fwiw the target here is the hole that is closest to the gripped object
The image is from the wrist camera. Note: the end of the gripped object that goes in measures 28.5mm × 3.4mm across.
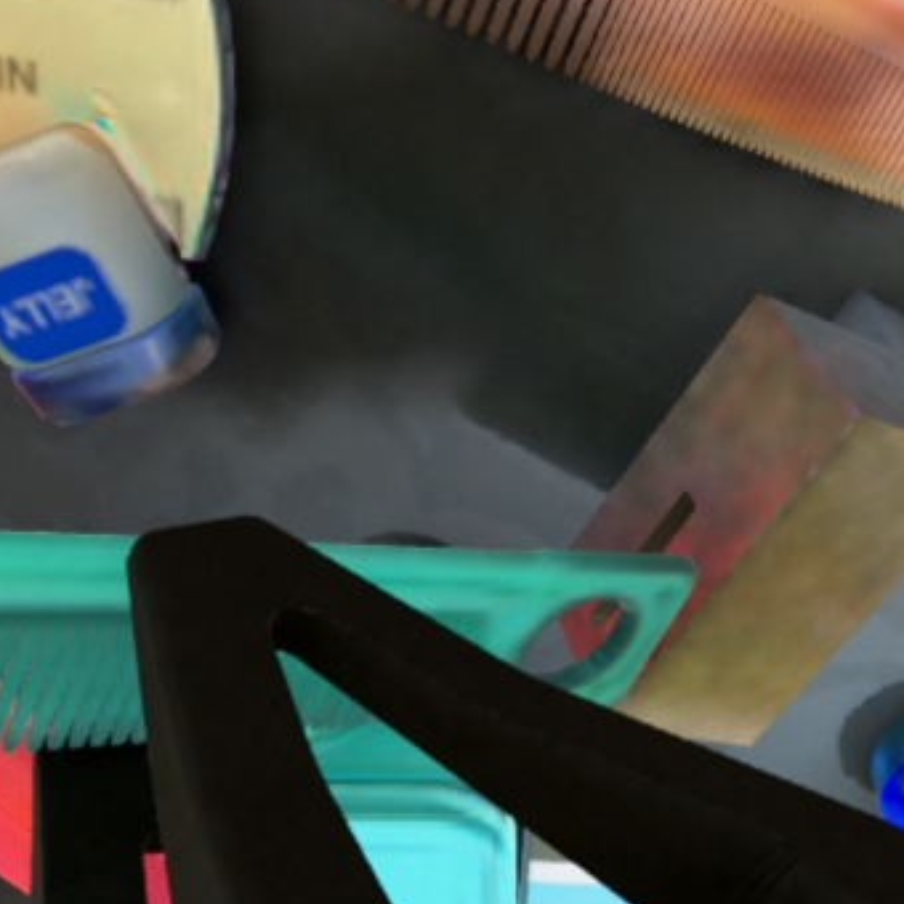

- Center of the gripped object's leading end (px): (653, 635)
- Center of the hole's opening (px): (640, 562)
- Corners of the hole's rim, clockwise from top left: (686, 488), (697, 507), (597, 634), (588, 614)
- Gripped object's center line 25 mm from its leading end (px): (518, 639)
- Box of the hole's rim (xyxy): [588, 488, 697, 634]
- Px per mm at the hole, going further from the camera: 3.9
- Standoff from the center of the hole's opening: 10 mm
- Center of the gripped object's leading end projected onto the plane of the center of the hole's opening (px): (704, 645)

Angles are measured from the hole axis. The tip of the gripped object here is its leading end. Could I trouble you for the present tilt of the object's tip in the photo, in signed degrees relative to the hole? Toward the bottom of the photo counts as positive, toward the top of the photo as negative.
-8°

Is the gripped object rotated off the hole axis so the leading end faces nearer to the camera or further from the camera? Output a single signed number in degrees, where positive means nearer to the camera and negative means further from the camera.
-6

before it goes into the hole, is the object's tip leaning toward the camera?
no

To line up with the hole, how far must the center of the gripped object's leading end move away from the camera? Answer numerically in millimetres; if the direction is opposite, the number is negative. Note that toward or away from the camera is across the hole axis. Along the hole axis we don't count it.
18

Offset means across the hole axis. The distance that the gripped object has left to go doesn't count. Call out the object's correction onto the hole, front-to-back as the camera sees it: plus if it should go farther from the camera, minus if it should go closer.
+18 mm

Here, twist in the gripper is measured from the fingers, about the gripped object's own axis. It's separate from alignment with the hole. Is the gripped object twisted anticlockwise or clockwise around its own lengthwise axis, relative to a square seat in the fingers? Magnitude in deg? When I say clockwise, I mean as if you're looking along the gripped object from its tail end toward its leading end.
Anticlockwise, 6 degrees

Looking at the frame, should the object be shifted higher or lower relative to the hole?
Higher

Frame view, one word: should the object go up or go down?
up
